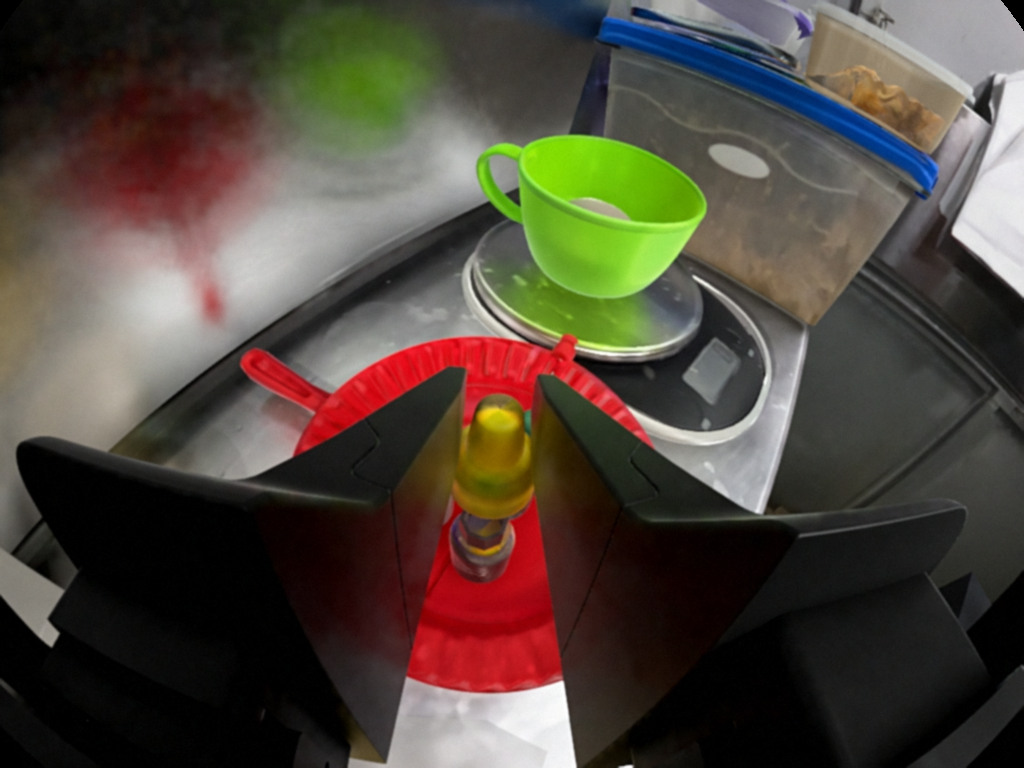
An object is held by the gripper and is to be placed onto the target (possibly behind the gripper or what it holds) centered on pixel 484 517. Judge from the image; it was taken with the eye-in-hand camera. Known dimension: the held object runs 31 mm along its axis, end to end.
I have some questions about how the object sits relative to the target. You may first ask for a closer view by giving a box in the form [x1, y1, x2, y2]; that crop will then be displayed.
[350, 350, 640, 640]
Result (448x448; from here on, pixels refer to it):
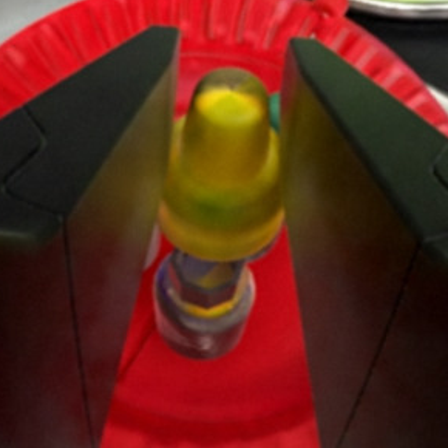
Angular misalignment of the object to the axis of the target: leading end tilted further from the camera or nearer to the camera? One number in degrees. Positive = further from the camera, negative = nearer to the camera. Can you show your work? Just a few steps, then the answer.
If it were straight, the object would be seen about 26° from end-on
It's seen about 26° from end-on
Its upper end leans 26 - 26 = 0°
=> 0
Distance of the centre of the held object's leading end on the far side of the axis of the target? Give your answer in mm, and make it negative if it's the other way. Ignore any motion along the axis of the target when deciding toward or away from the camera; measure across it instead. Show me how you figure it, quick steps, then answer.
Leading end at (217, 204), target at (207, 259)
Gap along the axis ≈ 39.1 mm
Pushed straight on, it lands at (206, 282)
Its miss has a component of 23.3 px nearer to the camera
Scale that way ≈ 4.3 px/mm
Offset = 23.3 / 4.3 = 5.4 mm
=> -5.4
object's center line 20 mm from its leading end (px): (226, 139)
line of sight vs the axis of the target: 21 degrees
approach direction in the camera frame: [-0.10, 0.62, 0.77]
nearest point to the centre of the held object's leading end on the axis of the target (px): (219, 175)
